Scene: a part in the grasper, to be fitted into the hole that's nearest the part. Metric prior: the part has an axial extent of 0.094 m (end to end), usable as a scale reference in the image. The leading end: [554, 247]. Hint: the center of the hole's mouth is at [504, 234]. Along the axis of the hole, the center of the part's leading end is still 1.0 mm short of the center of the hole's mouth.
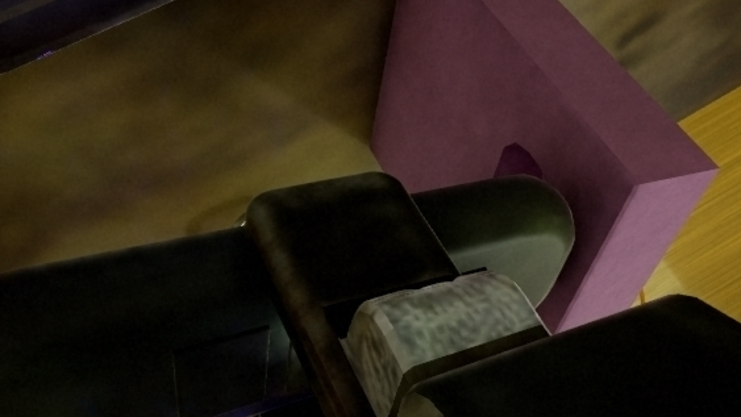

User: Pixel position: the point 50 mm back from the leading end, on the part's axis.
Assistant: [292, 317]
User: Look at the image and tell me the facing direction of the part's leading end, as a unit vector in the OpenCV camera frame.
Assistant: [0.82, -0.21, 0.53]
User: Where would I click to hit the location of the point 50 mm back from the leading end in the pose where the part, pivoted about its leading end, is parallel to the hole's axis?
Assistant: [290, 311]
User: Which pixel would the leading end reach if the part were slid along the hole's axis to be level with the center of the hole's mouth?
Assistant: [558, 246]
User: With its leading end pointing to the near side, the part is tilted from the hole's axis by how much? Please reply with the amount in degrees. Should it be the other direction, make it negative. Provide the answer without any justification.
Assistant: -1
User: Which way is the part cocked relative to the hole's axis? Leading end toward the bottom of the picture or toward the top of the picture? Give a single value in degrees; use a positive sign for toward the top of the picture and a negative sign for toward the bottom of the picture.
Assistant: 1
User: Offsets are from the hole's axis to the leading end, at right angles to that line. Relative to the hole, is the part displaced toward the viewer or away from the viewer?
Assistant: Toward the viewer
